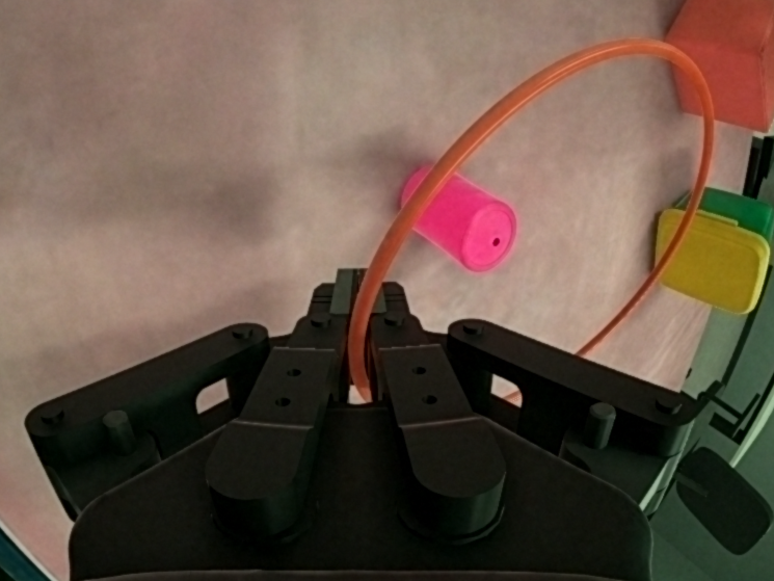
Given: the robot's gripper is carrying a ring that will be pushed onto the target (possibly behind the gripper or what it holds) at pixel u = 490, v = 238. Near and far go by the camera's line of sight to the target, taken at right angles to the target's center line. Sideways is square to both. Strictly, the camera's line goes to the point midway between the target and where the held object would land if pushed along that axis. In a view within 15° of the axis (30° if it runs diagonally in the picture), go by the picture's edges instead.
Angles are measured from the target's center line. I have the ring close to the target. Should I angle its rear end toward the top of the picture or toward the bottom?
Top

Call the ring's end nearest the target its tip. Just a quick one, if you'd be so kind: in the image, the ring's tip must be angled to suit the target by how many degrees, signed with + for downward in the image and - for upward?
+14°

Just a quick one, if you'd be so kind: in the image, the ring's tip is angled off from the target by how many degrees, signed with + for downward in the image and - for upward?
-14°

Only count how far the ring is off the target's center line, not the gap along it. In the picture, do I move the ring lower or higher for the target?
Move it lower in the picture.

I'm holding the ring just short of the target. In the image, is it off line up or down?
up

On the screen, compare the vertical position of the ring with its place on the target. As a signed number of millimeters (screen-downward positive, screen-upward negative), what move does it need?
+3.7 mm
